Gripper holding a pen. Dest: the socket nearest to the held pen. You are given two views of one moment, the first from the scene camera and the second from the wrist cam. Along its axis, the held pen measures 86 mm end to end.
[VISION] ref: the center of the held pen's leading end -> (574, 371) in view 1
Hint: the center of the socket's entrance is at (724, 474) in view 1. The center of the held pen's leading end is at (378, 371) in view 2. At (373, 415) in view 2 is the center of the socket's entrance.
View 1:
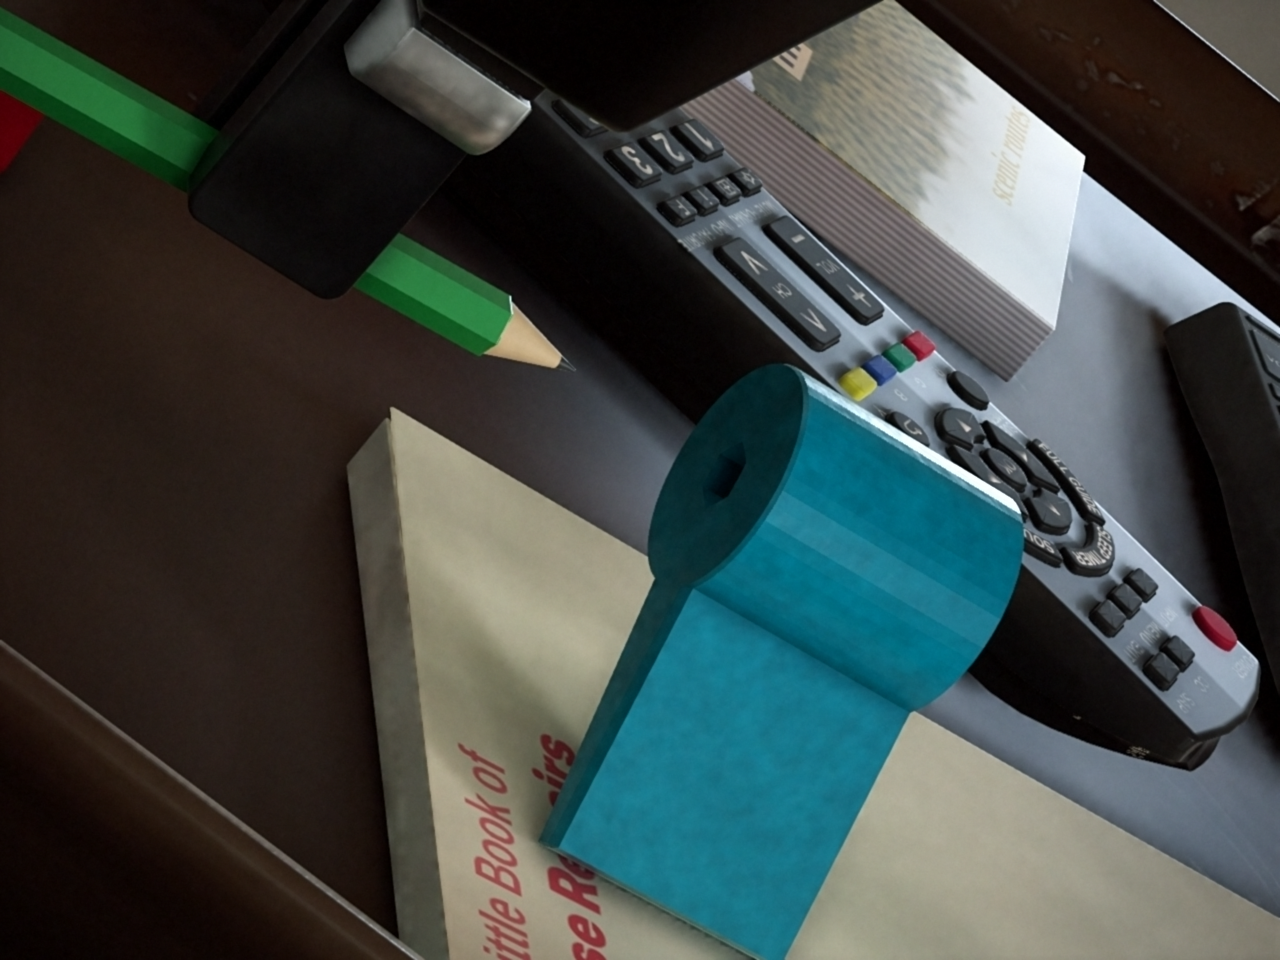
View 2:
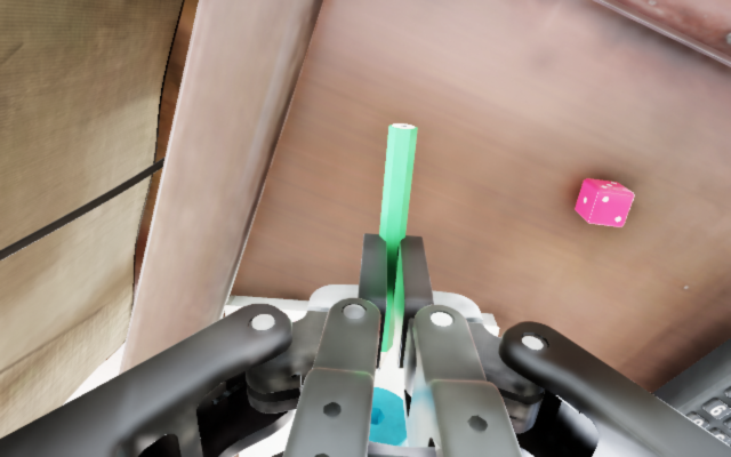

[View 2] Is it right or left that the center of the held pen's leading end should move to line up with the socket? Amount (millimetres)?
Left, 0.1 mm
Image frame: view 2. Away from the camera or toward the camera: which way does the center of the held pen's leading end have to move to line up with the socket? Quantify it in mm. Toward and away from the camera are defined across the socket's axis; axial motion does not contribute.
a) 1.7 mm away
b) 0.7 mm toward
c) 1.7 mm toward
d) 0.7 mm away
a
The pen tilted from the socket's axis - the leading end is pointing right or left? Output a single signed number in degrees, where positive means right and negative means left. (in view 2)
+0.4
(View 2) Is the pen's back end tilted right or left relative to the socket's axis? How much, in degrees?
Left, 0.4°
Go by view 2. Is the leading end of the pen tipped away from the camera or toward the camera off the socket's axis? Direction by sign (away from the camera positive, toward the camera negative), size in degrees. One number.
-1.0
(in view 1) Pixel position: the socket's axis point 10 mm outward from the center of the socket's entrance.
(656, 435)
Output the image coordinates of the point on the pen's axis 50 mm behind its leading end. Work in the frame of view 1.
(209, 165)
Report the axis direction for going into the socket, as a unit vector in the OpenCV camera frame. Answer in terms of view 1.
[0.79, 0.46, 0.39]
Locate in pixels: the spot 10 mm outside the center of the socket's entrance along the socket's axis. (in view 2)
(375, 395)
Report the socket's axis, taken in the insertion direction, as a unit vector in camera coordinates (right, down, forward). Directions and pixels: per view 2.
[-0.07, 0.91, 0.42]
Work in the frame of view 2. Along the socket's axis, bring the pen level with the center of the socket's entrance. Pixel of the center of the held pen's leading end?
(373, 419)
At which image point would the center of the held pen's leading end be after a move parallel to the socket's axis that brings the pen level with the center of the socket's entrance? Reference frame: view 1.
(732, 464)
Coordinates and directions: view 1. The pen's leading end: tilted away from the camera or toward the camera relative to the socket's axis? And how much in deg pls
Toward, 0.1°
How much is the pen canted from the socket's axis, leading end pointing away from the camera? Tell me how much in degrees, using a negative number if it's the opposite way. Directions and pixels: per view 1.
-0.1
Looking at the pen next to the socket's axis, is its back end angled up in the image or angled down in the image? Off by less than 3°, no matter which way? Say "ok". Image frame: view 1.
ok
